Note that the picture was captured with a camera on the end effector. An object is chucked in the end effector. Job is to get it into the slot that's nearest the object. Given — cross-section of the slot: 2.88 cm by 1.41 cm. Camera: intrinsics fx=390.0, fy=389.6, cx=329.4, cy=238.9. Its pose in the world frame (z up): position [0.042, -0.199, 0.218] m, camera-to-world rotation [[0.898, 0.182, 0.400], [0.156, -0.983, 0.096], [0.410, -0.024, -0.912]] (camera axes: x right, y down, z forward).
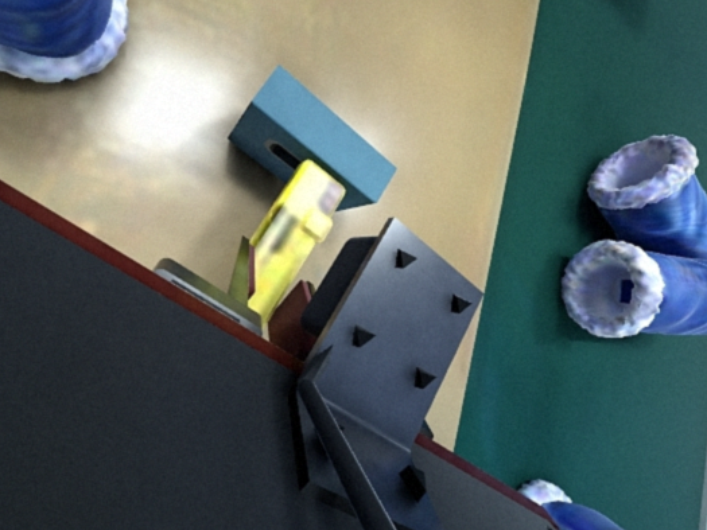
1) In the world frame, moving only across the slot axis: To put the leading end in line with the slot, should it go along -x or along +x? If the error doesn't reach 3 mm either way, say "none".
-x

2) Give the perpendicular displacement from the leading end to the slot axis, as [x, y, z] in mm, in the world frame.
[-10.6, 4.7, -19.2]

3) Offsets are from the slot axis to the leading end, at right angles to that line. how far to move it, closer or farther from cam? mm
farther, 16.6 mm

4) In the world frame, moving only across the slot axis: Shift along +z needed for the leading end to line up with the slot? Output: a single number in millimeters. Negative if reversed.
-19.2

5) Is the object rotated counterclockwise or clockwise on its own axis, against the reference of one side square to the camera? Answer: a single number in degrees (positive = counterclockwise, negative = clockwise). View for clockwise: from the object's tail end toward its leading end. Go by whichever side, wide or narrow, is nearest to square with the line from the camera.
-16

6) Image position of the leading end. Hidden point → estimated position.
(325, 174)

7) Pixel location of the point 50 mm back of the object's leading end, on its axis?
(267, 266)

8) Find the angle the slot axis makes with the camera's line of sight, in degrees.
69°

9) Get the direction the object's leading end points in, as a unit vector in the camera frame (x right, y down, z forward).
[0.49, -0.83, 0.25]

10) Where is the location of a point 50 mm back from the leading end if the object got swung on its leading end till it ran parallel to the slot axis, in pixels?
(266, 266)
